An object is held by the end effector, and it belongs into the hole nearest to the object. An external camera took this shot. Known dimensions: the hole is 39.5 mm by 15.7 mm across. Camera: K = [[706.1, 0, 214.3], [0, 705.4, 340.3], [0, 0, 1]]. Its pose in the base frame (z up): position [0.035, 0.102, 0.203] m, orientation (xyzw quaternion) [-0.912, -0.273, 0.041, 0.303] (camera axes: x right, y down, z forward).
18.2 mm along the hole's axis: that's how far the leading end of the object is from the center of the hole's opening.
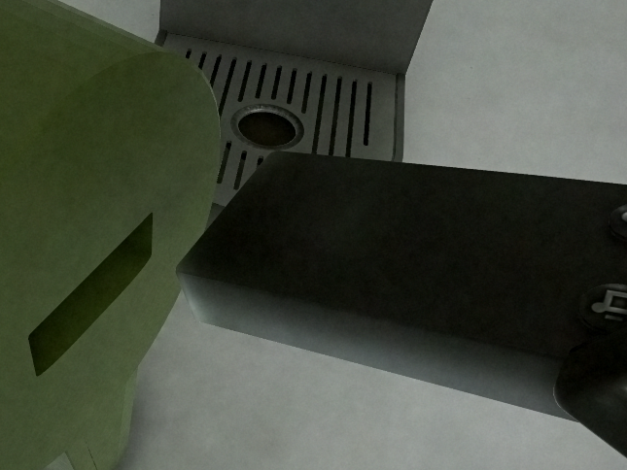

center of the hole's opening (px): (96, 294)
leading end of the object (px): (233, 234)
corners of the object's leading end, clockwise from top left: (271, 148), (284, 205), (193, 326), (170, 270)
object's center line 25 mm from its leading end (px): (347, 255)
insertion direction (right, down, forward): [-0.85, -0.47, 0.24]
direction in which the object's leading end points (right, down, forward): [-0.82, -0.23, 0.52]
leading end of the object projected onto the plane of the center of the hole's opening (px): (158, 196)
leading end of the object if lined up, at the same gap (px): (171, 336)

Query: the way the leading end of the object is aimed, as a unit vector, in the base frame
[-0.93, 0.00, -0.36]

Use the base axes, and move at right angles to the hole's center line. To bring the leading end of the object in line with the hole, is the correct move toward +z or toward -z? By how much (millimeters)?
10.4 mm -z

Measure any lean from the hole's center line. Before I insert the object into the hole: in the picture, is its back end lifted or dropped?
Lifted

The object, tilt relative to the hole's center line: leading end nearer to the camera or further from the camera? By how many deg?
17 degrees further

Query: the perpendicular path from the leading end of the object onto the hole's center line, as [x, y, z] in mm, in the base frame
[0.0, -21.8, -10.4]

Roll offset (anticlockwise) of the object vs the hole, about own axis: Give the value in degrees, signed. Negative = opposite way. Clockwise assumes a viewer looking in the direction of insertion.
3

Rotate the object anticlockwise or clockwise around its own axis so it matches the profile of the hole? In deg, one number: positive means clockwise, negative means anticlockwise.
3

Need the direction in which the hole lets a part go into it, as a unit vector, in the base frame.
[-1.00, 0.00, 0.00]

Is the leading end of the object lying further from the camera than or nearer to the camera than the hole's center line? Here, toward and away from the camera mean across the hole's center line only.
further

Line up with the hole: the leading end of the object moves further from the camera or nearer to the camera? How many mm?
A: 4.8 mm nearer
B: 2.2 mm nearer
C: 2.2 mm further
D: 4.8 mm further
A

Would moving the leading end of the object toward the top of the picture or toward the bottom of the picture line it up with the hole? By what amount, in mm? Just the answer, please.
23.7 mm down
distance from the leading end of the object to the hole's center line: 24.2 mm
